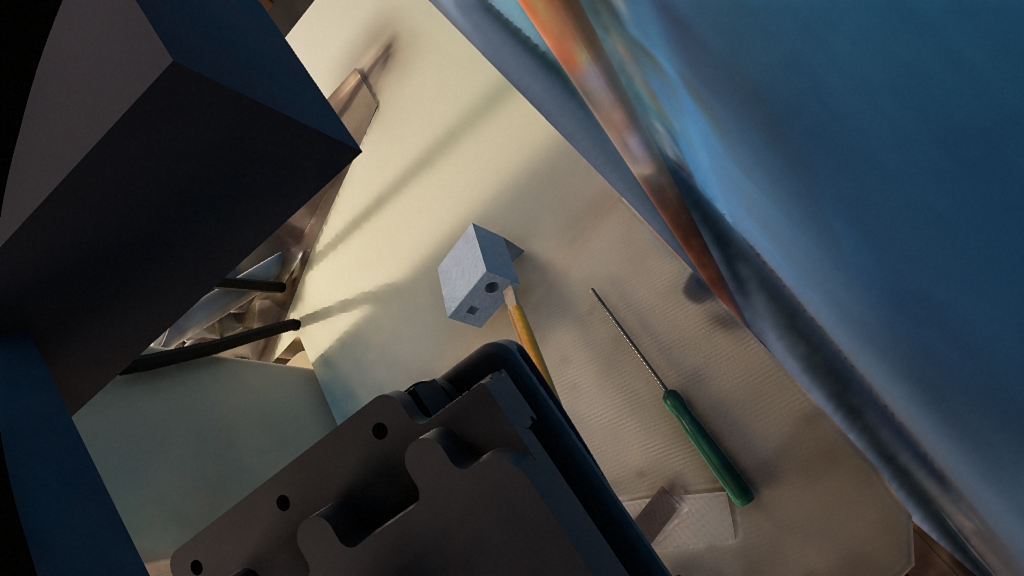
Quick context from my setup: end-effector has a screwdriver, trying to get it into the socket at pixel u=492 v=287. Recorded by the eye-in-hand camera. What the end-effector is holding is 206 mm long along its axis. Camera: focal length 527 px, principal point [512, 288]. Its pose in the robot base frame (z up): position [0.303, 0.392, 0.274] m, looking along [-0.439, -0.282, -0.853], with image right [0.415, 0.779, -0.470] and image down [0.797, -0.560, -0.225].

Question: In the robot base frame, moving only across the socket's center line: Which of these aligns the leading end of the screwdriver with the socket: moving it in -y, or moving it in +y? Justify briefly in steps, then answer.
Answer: Move right ≈ -7.0 mm, along [0.14, 0.91, -0.40]
Move away from the camera ≈ -1.7 mm, along [0.31, -0.42, -0.85]
y: -7.0 × 0.91 + -1.7 × -0.42 = -5.7 mm
=> -y
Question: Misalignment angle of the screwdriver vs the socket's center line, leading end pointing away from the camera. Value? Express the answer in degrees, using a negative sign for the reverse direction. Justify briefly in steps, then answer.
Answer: If it were straight, the screwdriver would be seen about 45° from end-on
It's seen about 45° from end-on
Its rear end leans 45 - 45 = 0°
=> 0
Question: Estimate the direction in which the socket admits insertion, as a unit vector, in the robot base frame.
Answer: [-0.94, 0.00, -0.34]
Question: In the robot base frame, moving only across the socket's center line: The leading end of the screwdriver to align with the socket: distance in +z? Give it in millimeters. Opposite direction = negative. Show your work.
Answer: Move right ≈ -7.0 mm, along [0.14, 0.91, -0.40]
Move away from the camera ≈ -1.7 mm, along [0.31, -0.42, -0.85]
z: -7.0 × -0.4 + -1.7 × -0.85 = 4.2 mm
=> 4.2
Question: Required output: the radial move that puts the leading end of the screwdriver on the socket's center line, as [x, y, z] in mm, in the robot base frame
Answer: [-1.5, -5.6, 4.2]
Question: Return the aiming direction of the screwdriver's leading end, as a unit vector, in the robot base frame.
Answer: [-0.95, -0.06, -0.32]
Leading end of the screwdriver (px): [507, 288]
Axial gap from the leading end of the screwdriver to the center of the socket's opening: 2.1 mm
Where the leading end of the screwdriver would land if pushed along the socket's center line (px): [506, 285]
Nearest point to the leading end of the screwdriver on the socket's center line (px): [493, 290]
